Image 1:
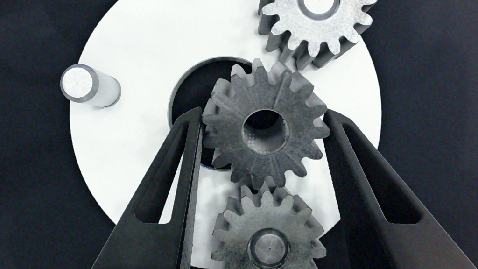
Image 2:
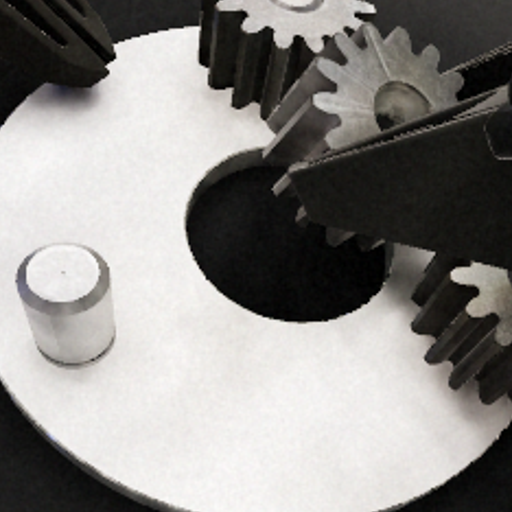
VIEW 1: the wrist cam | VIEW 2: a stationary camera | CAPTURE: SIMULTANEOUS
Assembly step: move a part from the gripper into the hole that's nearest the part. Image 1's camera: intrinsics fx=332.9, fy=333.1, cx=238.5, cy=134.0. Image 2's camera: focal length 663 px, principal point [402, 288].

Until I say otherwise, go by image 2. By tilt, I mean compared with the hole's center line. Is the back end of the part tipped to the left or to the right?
right
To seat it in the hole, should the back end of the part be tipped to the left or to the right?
left
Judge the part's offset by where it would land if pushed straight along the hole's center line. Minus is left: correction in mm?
-6.6 mm
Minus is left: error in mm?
6.6 mm
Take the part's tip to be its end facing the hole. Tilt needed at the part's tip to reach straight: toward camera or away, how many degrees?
Toward, 8.8°
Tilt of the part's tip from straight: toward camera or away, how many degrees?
Away, 8.8°
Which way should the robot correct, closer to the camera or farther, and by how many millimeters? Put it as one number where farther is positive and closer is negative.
-13.3 mm
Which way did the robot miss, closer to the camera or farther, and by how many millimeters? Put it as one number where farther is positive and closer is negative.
+13.3 mm
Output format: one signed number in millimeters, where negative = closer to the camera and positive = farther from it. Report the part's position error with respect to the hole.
13.3
